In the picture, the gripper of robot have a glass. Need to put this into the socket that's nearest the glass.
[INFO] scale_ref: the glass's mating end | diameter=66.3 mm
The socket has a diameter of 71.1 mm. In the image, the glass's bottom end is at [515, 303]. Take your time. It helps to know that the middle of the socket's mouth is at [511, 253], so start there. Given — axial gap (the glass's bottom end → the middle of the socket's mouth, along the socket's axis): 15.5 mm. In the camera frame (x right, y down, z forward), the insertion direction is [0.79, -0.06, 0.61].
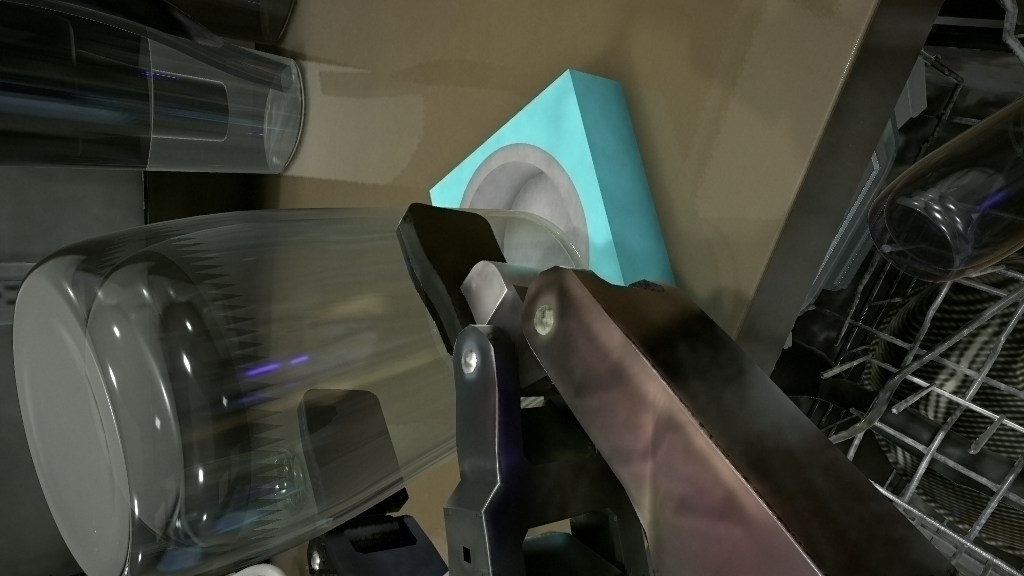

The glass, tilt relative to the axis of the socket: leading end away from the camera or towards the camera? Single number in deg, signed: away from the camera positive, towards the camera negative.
+16
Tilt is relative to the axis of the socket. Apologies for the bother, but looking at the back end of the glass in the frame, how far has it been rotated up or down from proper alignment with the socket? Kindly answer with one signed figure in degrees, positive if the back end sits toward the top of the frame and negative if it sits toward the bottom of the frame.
-5°
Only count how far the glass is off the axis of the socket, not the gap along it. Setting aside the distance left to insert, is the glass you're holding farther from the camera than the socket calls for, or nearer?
Nearer
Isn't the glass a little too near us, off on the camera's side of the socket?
Yes
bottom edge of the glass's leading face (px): [526, 393]
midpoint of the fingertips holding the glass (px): [376, 302]
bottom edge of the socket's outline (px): [516, 343]
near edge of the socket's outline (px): [575, 245]
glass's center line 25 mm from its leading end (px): [469, 316]
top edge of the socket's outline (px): [505, 162]
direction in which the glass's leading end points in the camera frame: [0.58, -0.14, 0.80]
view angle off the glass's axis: 37°
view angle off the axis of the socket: 52°
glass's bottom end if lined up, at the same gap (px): [478, 254]
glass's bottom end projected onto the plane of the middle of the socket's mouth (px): [549, 300]
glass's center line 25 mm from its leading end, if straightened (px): [454, 309]
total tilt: 17°
